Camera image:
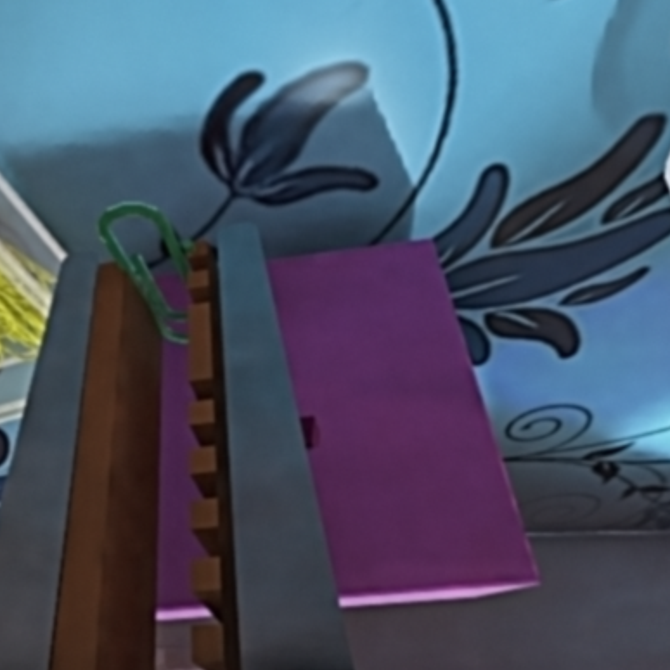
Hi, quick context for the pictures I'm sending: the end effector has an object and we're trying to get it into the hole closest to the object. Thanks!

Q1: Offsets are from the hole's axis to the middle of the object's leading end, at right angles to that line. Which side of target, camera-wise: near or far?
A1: Far.

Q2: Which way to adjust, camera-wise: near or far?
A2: Near.

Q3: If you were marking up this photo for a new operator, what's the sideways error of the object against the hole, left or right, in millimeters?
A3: Left, 9.1 mm

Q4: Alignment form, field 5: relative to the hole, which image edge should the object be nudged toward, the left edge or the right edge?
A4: Right edge

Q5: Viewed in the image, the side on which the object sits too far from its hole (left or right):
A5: Left

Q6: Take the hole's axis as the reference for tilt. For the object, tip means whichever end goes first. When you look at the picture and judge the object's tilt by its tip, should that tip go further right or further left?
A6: The tip should go further left.
